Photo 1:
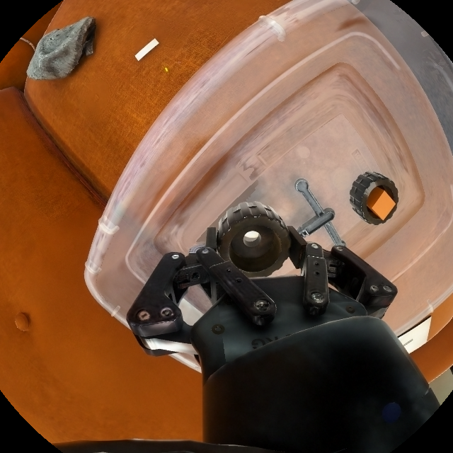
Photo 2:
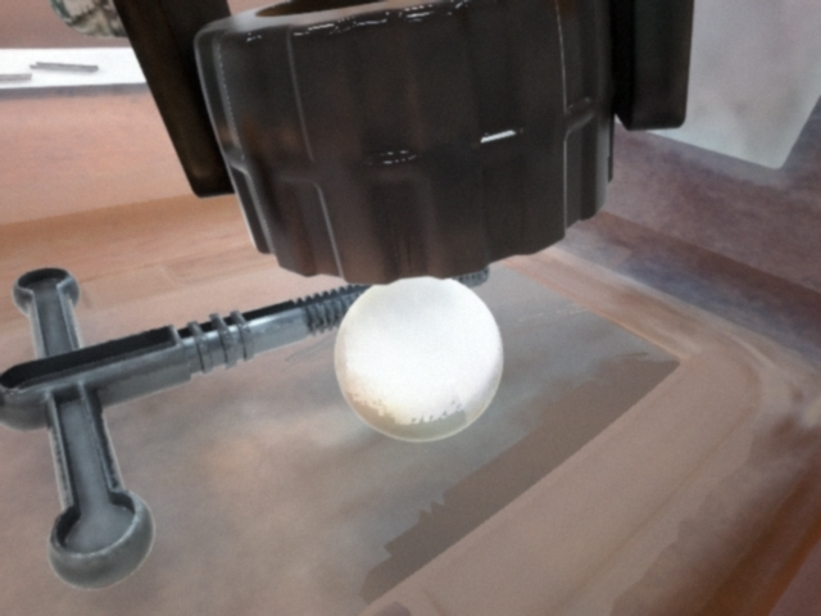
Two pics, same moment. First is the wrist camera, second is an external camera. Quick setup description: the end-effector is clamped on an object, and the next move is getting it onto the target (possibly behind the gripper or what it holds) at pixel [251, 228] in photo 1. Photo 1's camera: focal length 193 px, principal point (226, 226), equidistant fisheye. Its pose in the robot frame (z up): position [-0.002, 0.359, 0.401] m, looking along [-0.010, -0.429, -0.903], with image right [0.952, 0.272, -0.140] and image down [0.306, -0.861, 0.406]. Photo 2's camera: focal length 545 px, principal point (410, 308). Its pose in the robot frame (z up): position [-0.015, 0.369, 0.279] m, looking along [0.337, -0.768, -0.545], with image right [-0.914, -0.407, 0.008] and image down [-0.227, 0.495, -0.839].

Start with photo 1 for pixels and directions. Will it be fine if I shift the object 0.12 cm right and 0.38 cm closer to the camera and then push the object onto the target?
Not yet. That move goes the wrong way. Swing the object's tail end 9.2° left and 2.6° farther from the camera, pivoting on its leading end. Move the object 0.12 cm right and 0.38 cm farther from the camera. Then push it straight on.
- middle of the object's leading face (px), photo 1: (250, 233)
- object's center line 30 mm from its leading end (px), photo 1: (255, 249)
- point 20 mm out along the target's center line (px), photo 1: (251, 236)
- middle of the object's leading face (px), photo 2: (425, 193)
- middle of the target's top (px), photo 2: (419, 284)
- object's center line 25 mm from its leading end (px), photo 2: (402, 37)
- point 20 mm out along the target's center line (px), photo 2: (421, 190)
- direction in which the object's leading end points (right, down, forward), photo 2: [0.16, 0.82, 0.56]
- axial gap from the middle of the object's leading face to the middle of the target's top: 2.08 cm
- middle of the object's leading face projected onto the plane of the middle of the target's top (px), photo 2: (423, 295)
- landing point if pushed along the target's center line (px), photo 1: (250, 224)
